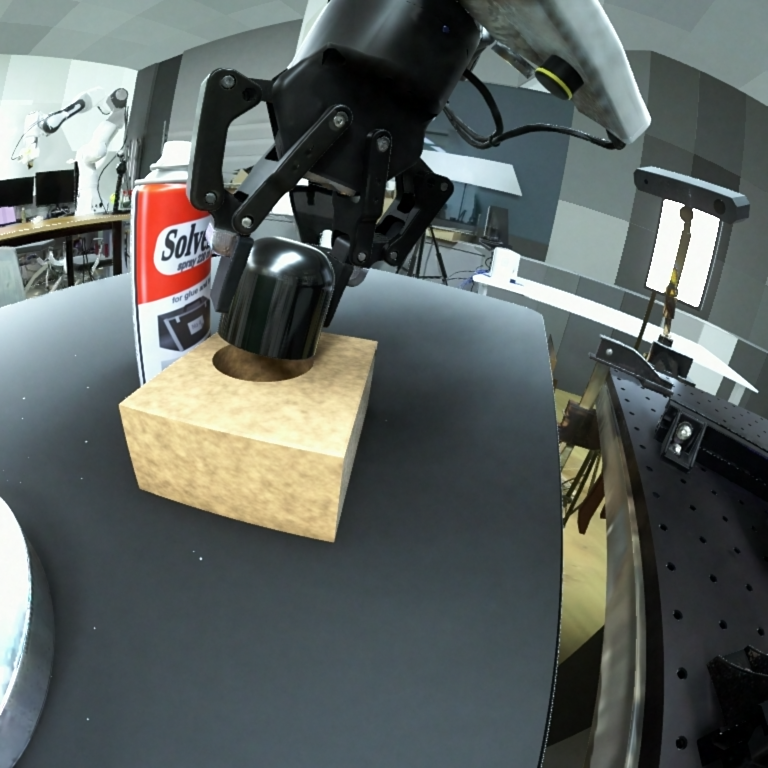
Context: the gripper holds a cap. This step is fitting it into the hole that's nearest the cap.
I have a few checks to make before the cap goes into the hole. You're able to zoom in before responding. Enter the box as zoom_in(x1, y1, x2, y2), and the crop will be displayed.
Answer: zoom_in(150, 180, 420, 450)
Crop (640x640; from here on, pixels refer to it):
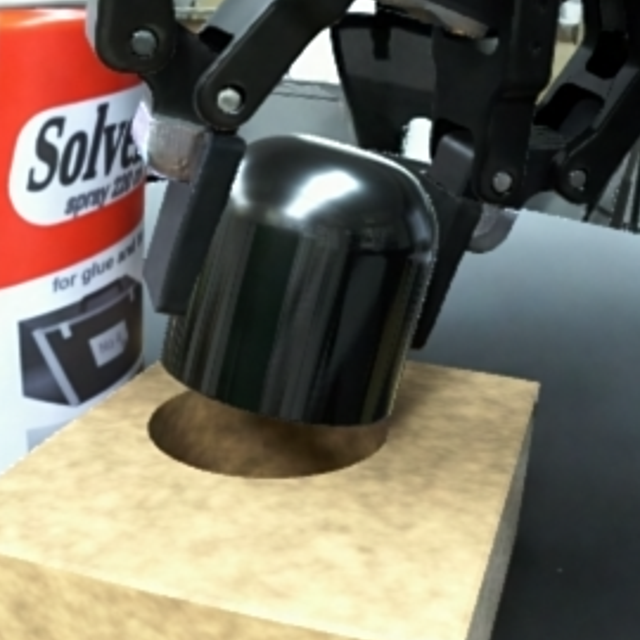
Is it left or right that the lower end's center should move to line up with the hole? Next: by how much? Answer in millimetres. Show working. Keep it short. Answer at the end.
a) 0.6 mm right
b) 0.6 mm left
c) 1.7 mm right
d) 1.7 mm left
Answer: Lower end at (276, 379), hole at (268, 423)
Gap along the axis ≈ 11.5 mm
Pushed straight in, it lands at (275, 428)
Its miss has a component of 7.4 px right
Scale that way ≈ 4.39 px/mm
Offset = 7.4 / 4.39 = 1.7 mm
Answer: d
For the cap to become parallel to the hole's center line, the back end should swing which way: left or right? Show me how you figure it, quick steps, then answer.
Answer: Lower end at (276, 379)
50 mm back along its center line: (338, 155)
If it were straight, that would be at (292, 149)
The difference has a component of 47.5 px right
At about 4.85 px/mm, that's 47.5 / 4.85 = 9.8 mm
Its back end leans asin(9.8 / 50) = 11° that way, so its lower end points left
Answer: left
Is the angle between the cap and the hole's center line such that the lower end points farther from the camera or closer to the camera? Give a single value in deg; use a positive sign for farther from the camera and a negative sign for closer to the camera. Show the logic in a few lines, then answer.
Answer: If it were straight, the cap would be seen about 69° from end-on
It's seen about 74° from end-on
Its back end leans 74 - 69 = 5° farther from the camera, so its lower end points closer to the camera
Answer: -5
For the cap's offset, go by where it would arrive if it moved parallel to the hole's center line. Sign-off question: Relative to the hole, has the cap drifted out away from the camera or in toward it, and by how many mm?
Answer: In toward the camera, 2.7 mm
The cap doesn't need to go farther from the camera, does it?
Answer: Yes, it does.
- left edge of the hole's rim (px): (148, 421)
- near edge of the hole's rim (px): (266, 479)
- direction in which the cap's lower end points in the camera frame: [-0.32, 0.90, 0.30]
